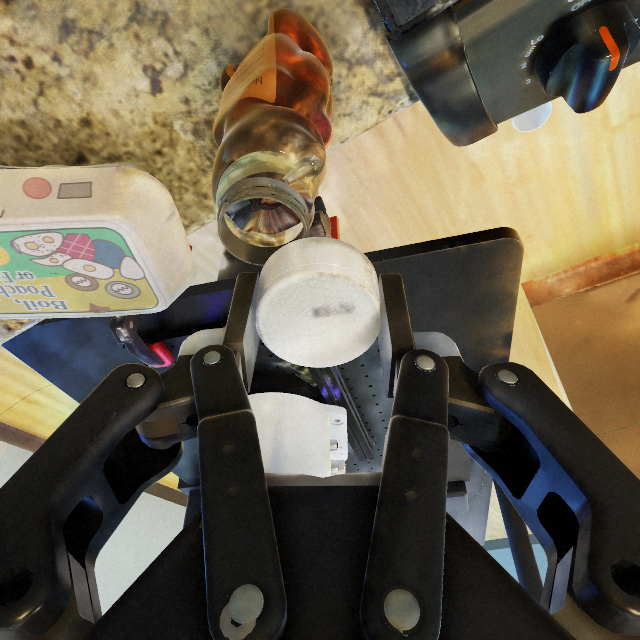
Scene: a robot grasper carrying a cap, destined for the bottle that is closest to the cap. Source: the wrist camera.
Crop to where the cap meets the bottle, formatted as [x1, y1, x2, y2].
[160, 140, 510, 490]
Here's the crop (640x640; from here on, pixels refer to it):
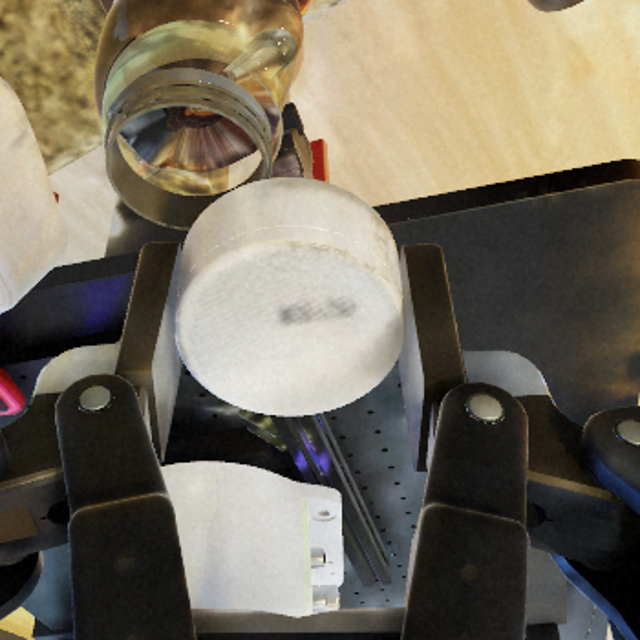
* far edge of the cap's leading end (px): [280, 352]
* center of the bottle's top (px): [187, 171]
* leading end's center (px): [289, 272]
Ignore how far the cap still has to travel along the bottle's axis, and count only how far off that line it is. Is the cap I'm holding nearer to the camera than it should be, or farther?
It's farther than it should be.
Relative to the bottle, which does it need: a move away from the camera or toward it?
toward
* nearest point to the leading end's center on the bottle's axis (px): [177, 258]
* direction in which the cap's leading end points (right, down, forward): [-0.01, -0.64, 0.77]
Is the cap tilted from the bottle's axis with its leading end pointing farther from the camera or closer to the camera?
farther
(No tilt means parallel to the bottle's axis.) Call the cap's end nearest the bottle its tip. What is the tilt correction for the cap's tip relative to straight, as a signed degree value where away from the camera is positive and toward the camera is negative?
-10°
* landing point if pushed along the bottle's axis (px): [288, 185]
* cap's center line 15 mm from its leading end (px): [290, 322]
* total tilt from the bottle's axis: 10°
